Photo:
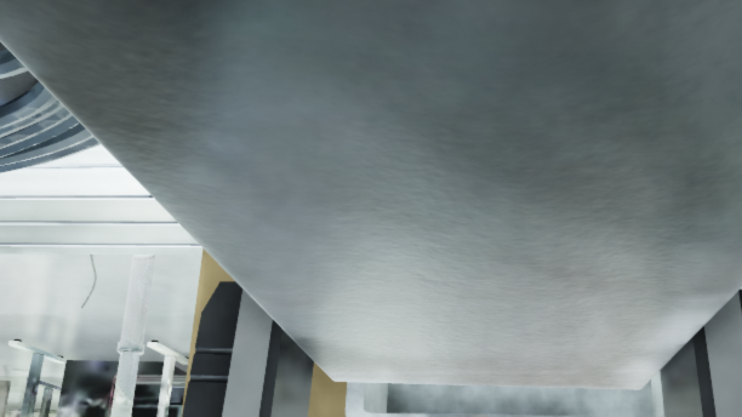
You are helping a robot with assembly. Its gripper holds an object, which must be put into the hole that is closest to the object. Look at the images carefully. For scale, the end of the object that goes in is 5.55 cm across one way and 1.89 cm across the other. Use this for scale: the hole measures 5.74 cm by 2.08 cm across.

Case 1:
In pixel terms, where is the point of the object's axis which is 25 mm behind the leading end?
[477, 295]
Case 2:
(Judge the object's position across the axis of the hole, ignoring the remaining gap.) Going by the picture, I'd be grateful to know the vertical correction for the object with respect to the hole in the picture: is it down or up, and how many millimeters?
Down, 2.0 mm
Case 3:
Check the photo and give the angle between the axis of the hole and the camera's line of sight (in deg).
11.4
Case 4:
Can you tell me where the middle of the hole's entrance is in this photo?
[507, 360]
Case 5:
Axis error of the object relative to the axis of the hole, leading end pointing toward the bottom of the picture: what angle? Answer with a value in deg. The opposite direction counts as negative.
0.9
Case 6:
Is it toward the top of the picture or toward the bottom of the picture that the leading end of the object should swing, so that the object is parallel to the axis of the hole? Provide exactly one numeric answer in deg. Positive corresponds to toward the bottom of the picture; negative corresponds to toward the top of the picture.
-0.9
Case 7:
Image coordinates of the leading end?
[484, 333]
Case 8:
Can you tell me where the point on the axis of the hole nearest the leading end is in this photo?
[500, 344]
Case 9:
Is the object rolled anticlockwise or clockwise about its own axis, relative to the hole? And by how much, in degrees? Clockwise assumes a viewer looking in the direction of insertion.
0.5 degrees clockwise
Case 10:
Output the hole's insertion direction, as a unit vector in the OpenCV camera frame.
[0.21, 0.37, 0.90]
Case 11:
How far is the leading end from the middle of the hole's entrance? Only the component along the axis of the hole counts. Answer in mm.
Unclear when looking along the axis: probably 10 to 28 mm. A side view would settle it.
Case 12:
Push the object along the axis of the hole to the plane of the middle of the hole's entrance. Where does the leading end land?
[492, 351]
